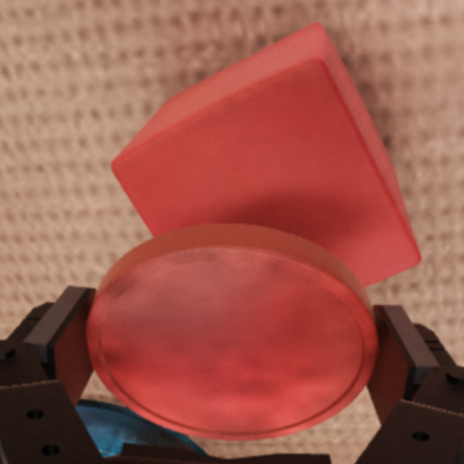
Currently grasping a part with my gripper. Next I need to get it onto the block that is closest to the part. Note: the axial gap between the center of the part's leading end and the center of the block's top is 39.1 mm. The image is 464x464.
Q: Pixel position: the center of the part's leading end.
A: [232, 336]
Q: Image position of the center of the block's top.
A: [265, 216]
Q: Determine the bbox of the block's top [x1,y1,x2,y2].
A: [103, 51, 424, 344]
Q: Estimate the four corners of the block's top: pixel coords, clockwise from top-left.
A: [103, 163], [317, 51], [424, 264], [225, 344]
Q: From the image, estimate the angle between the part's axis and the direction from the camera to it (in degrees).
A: 47 degrees
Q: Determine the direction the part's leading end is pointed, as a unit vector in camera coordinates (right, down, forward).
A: [0.01, -0.49, 0.87]
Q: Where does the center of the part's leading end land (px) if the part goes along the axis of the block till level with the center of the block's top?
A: [249, 257]
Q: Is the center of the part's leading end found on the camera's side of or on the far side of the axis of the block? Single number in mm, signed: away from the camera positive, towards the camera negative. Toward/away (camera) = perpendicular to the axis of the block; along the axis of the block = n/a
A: +15.0
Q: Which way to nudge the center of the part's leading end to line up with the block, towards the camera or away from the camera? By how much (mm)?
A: Towards, 15.0 mm
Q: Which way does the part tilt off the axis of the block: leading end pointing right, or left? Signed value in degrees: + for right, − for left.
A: -6
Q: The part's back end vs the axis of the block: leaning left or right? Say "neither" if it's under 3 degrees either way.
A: Right
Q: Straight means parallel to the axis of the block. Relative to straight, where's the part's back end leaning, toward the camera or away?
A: It's leaning away from the camera.
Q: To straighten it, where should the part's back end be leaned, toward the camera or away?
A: It should be leaned toward the camera.
